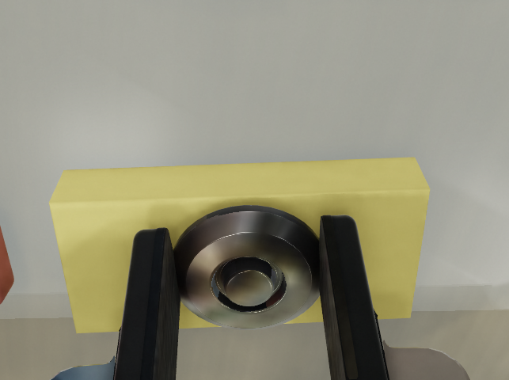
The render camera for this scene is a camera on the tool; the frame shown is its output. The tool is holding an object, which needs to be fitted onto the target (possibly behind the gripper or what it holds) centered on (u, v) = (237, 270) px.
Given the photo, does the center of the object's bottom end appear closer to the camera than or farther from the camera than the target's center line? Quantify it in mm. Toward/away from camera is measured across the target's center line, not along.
Closer, 2.5 mm

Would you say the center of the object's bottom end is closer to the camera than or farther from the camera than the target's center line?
Closer

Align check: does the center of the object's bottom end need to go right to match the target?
No

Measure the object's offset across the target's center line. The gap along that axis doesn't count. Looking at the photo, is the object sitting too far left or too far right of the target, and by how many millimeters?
Too far right, 2.3 mm

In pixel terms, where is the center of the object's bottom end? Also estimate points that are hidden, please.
(248, 267)

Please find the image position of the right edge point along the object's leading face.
(326, 267)

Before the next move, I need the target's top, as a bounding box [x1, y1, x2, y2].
[40, 192, 432, 334]

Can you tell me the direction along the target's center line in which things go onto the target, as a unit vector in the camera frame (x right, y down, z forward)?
[0.02, -0.56, 0.83]

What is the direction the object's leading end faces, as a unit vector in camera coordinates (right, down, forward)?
[0.01, -0.55, 0.83]

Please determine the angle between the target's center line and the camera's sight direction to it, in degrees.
41.3°

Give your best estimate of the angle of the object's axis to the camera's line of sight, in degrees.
40.9°

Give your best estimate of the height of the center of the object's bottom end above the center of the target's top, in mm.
2.2 mm

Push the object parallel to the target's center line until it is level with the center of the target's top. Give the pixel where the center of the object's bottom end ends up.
(248, 261)
